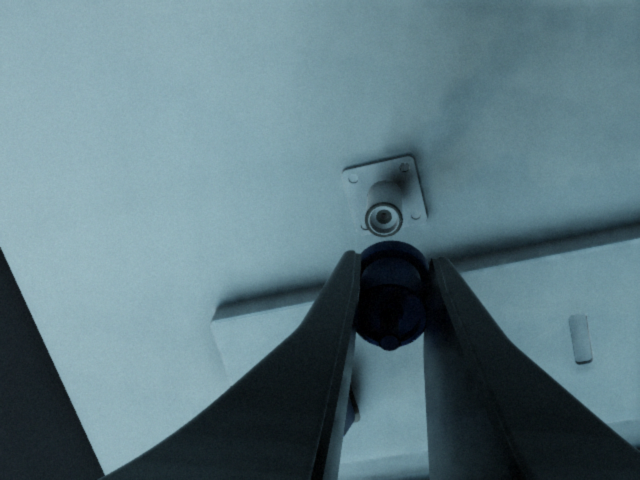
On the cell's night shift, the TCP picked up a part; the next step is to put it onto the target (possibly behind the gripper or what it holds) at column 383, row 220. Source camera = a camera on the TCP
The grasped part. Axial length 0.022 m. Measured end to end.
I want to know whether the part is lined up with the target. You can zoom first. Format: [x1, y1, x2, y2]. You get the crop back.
[270, 170, 500, 400]
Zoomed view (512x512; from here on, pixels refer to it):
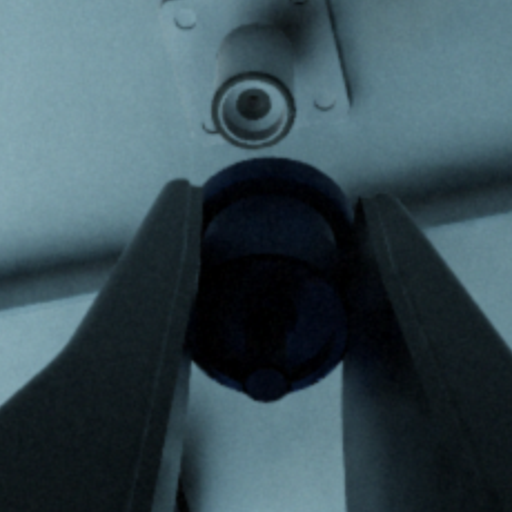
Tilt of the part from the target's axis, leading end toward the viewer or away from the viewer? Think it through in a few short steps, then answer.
If it were straight, the part would be seen about 26° from end-on
It's seen about 32° from end-on
Its tail end leans 32 - 26 = 6° away from the viewer, so its leading end points toward the viewer
So: toward
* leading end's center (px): (269, 227)
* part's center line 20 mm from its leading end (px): (266, 366)
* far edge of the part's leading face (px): (267, 298)
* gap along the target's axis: 26.1 mm
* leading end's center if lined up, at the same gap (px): (248, 227)
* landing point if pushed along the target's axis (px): (271, 112)
